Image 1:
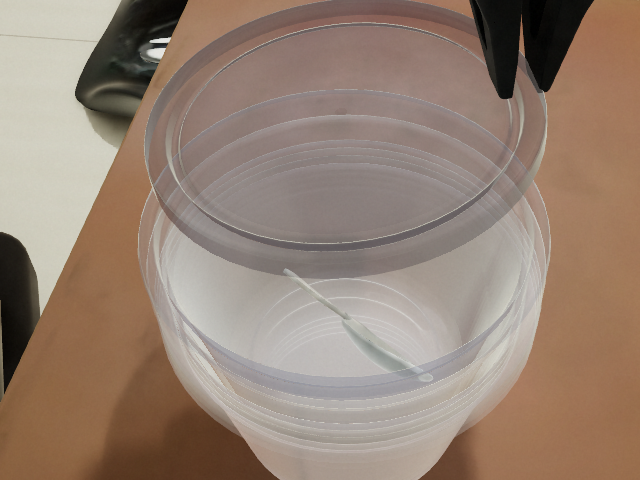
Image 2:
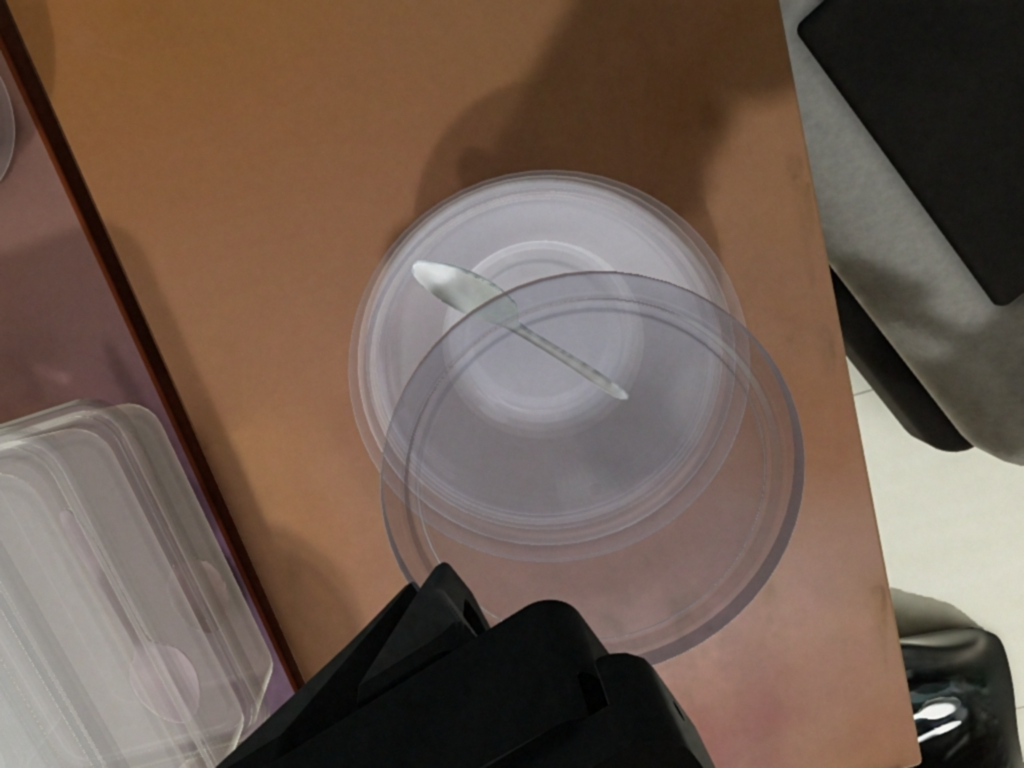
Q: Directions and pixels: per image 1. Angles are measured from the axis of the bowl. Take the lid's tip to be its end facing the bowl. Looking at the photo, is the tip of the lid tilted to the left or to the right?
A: To the right.

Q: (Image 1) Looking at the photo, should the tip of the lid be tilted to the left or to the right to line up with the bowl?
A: To the left.

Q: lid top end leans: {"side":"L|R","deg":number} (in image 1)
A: {"side":"L","deg":5}

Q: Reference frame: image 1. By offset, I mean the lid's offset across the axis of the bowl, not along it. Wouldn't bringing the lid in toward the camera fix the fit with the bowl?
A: Yes

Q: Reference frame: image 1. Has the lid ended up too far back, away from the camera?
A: Yes
